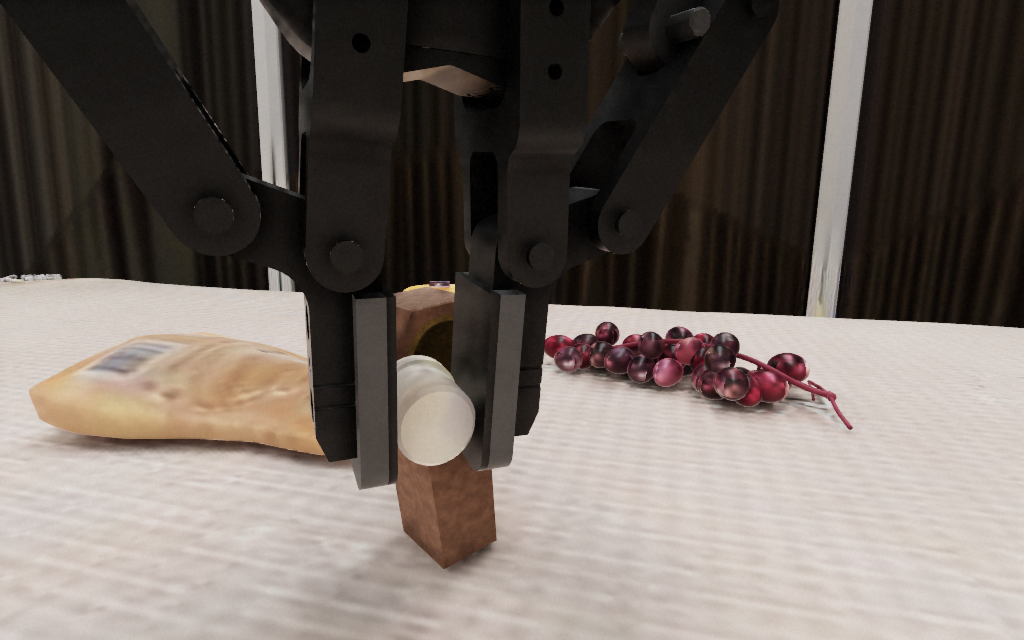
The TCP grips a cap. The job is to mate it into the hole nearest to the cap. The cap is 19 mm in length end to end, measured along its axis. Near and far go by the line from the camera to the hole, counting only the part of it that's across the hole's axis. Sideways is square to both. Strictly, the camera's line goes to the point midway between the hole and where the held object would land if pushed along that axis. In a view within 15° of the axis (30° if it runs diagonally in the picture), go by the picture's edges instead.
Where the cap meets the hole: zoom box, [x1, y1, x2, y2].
[130, 170, 540, 580]
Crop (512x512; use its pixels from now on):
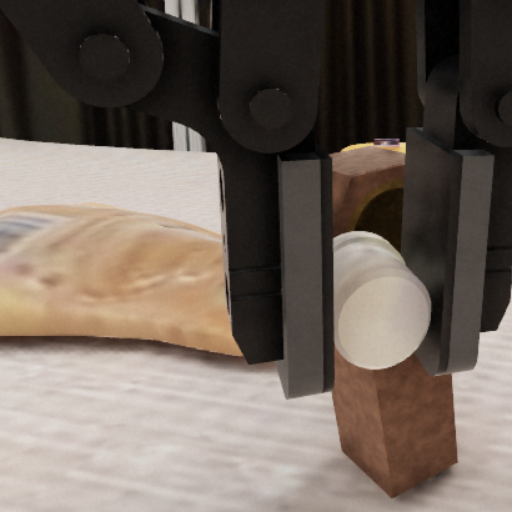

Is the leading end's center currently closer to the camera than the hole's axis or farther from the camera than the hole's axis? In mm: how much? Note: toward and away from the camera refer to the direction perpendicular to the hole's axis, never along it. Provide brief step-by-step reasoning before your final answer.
Leading end at (355, 279), hole at (398, 240)
Gap along the axis ≈ 16.5 mm
Pushed straight in, it lands at (315, 257)
Its miss has a component of 68.0 px closer to the camera
Scale that way ≈ 4.21 px/mm
Offset = 68.0 / 4.21 = 16.2 mm
Answer: Closer, 16.2 mm

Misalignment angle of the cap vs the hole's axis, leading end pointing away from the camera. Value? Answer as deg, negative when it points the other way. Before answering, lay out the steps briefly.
Leading end at (355, 279)
10 mm back along its center line: (369, 301)
If it were straight, that would be at (384, 294)
The difference has a component of 9.0 px closer to the camera
At about 5.0 px/mm, that's 9.0 / 5.0 = 1.8 mm
Its rear end leans asin(1.8 / 10) = 10° that way, so its leading end points farther from the camera
Answer: +10

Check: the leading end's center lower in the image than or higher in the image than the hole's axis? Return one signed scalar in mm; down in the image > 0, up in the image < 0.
+10.2

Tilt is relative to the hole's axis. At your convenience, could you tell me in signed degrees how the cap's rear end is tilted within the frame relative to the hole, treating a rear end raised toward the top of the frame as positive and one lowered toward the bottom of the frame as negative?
-11°

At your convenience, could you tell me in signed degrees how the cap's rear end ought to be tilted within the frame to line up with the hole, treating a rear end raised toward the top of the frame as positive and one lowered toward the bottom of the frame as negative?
+11°
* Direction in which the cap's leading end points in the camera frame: [-0.39, -0.25, 0.89]
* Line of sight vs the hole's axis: 34 degrees
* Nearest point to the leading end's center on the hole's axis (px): (443, 258)
